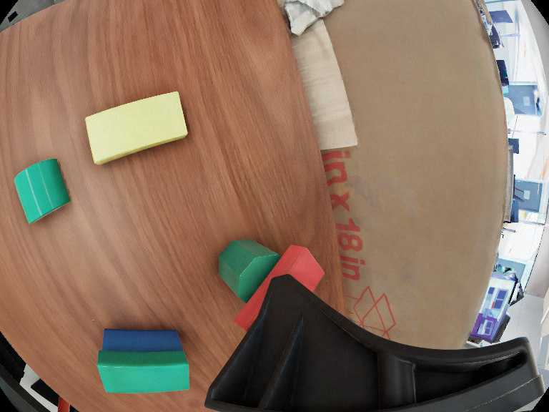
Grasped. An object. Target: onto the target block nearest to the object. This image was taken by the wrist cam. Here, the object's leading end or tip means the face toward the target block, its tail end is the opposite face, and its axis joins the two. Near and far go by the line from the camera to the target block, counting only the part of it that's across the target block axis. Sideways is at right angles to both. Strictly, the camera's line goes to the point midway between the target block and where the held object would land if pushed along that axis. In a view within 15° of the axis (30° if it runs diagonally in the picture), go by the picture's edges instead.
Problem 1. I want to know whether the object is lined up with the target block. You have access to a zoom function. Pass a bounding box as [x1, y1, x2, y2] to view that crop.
[190, 220, 350, 380]
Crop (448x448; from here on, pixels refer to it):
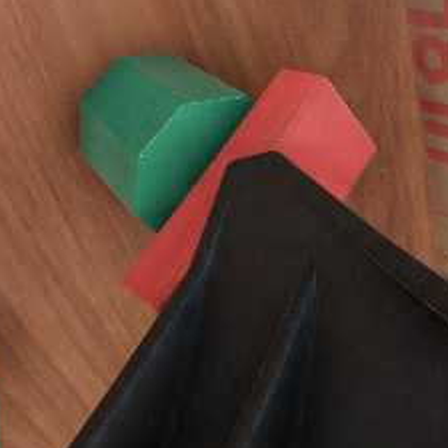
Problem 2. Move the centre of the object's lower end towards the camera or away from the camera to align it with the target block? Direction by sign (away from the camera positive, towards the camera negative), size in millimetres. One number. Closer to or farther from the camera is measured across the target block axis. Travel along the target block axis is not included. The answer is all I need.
-6
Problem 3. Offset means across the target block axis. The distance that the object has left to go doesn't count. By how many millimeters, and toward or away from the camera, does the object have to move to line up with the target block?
6 mm toward the camera.
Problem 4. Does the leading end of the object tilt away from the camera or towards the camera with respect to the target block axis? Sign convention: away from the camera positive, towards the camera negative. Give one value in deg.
0
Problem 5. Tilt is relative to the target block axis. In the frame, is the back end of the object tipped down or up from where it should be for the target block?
up
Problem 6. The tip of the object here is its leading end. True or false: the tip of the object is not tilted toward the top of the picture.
True
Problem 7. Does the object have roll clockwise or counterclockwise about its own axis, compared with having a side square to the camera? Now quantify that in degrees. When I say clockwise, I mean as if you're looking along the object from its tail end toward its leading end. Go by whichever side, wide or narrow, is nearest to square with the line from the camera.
Clockwise, 13°
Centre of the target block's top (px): (212, 174)
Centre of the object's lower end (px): (238, 204)
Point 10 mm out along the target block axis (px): (234, 192)
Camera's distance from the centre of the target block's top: 15.0 cm
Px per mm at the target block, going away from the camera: 3.3
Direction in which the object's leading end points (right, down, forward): [-0.62, -0.01, 0.78]
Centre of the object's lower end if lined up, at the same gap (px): (227, 187)
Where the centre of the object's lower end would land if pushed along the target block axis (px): (222, 192)
